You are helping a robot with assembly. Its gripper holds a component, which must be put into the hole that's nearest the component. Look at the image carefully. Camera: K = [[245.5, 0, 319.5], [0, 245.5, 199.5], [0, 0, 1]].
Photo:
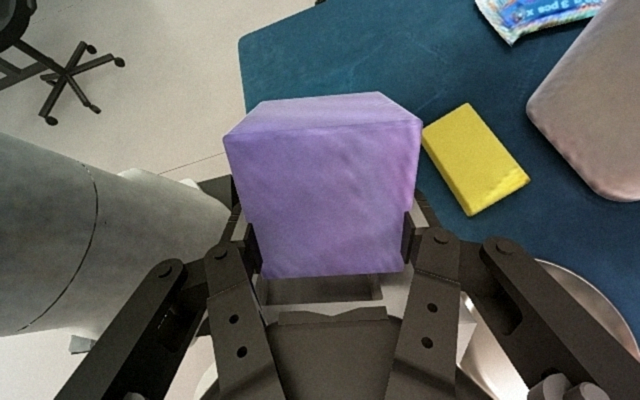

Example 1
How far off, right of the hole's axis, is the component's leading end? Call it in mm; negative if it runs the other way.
9.2

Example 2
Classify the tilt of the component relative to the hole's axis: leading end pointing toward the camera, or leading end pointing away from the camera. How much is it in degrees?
1.3° away
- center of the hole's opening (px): [316, 255]
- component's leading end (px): [329, 231]
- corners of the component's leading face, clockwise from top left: [280, 204], [375, 198], [404, 273], [261, 281]
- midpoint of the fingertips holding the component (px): [326, 199]
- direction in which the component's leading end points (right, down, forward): [0.08, 0.85, 0.52]
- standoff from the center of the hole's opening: 19.4 mm
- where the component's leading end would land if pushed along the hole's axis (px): [330, 255]
